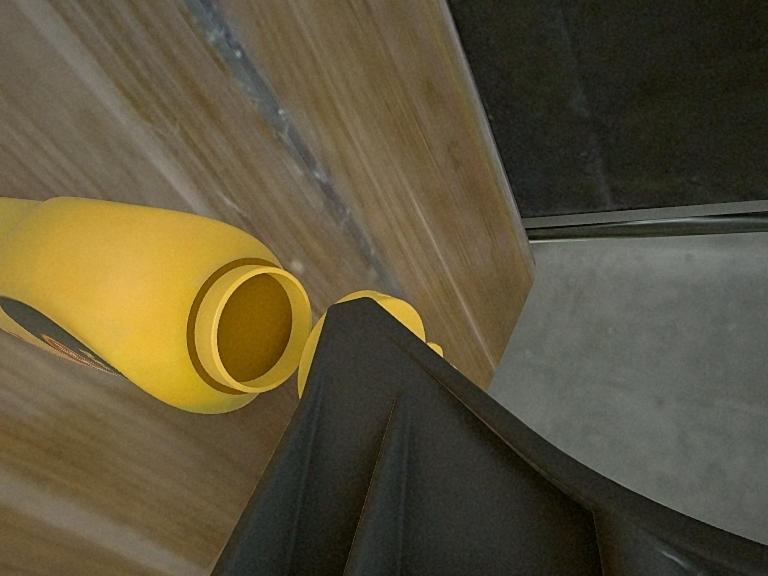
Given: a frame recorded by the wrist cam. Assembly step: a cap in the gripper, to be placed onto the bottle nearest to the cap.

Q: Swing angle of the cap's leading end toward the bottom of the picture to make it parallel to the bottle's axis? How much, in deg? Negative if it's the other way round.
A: 9

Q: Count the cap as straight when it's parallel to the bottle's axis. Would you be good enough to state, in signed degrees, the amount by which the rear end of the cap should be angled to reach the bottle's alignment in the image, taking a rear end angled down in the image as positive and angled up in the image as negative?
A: -9°

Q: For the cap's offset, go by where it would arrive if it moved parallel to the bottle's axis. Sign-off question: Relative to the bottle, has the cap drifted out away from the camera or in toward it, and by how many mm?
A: Out away from the camera, 16 mm

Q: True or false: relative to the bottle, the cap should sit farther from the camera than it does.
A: False

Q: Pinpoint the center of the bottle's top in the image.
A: [267, 330]

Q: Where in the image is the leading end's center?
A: [354, 359]

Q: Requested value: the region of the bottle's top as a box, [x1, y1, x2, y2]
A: [211, 266, 312, 392]

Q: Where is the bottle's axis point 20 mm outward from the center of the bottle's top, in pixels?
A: [317, 341]

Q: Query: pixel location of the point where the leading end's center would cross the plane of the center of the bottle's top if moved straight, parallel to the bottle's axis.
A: [304, 347]

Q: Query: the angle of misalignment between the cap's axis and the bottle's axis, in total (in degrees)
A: 9
